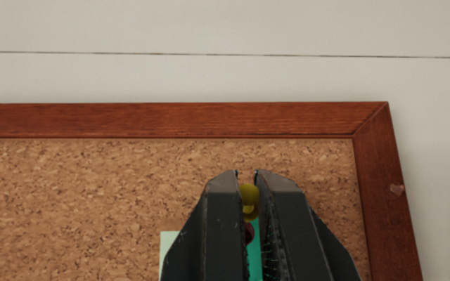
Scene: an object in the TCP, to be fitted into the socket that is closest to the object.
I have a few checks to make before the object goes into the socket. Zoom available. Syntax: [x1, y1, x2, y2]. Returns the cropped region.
[210, 180, 310, 280]
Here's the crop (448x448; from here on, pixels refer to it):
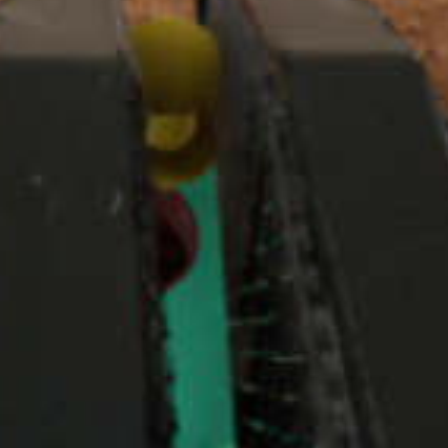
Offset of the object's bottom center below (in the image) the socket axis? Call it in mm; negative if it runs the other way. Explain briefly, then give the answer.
Bottom at (164, 191), socket at (138, 235)
Gap along the axis ≈ 5.1 mm
Pushed straight in, it lands at (163, 204)
Its miss has a component of 31.7 px toward the top of the picture
Scale that way ≈ 12.72 px/mm
Offset = 31.7 / 12.72 = 2.5 mm
Answer: -2.5
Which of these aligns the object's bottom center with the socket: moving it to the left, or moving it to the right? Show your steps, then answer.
Bottom at (164, 191), socket at (138, 235)
Gap along the axis ≈ 5.1 mm
Pushed straight in, it lands at (163, 204)
Its miss has a component of 25.9 px to the right
Scale that way ≈ 12.59 px/mm
Offset = 25.9 / 12.59 = 2.1 mm
Answer: Left
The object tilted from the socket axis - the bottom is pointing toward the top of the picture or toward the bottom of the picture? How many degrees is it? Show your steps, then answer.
Bottom at (164, 191)
20 mm back along its center line: (168, 84)
If it were straight, that would be at (167, 134)
The difference has a component of 50.5 px toward the top of the picture
At about 15.03 px/mm, that's 50.5 / 15.03 = 3.4 mm
Its tail end leans asin(3.4 / 20) = 10° that way, so its bottom points toward the bottom of the picture
Answer: Down, 10°
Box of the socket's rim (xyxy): [84, 181, 192, 291]
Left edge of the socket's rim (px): (84, 236)
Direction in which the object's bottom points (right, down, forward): [0.04, 0.56, 0.83]
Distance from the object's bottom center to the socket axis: 3.2 mm
